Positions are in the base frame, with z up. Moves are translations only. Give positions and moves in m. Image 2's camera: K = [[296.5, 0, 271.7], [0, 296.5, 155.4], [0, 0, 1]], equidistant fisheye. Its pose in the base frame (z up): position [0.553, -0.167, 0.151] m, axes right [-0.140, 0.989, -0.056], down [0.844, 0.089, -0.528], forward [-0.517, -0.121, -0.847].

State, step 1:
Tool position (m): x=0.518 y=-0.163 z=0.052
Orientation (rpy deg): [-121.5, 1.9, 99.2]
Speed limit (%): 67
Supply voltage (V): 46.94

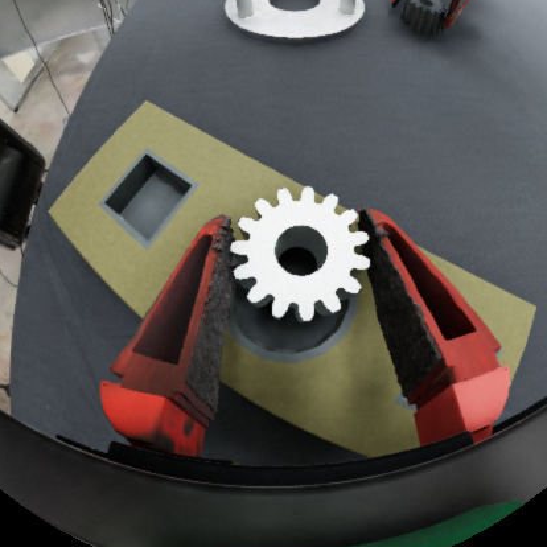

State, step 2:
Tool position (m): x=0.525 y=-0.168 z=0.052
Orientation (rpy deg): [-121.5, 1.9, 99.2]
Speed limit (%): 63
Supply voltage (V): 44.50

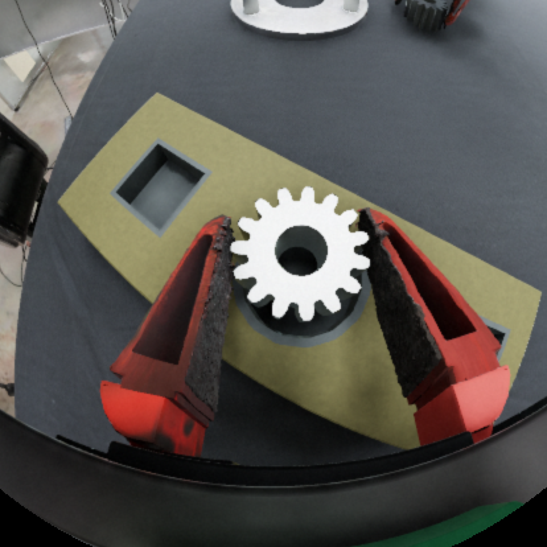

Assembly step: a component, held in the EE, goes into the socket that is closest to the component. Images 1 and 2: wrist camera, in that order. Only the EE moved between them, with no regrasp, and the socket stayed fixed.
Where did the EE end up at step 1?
x=0.518 y=-0.163 z=0.052
